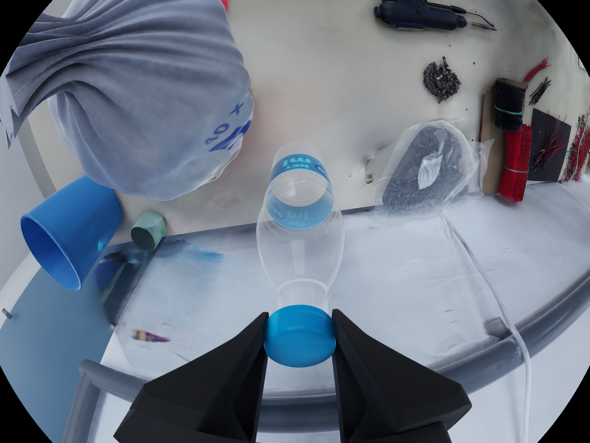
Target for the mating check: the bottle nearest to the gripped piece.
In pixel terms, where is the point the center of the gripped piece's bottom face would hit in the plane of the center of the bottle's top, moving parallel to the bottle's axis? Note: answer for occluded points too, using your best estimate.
x=299, y=317

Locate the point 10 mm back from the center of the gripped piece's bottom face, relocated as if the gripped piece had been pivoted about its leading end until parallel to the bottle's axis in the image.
x=299, y=346

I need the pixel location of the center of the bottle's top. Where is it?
x=303, y=317

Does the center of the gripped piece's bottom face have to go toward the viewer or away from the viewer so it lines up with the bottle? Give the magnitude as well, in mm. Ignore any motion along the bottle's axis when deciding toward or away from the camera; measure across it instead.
Away, 0.6 mm

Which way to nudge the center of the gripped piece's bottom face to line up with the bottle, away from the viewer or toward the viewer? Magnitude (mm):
Away, 0.6 mm

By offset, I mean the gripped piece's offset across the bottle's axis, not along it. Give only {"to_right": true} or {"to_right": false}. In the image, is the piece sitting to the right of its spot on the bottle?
{"to_right": false}

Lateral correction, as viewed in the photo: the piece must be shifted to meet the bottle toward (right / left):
Right

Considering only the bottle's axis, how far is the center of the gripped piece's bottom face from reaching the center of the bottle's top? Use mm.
6.4 mm

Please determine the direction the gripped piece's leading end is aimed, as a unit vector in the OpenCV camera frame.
[0.00, -0.36, 0.93]

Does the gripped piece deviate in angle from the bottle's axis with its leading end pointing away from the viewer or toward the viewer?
Away

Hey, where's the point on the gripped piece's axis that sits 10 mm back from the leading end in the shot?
x=299, y=343

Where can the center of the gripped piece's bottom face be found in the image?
x=299, y=328
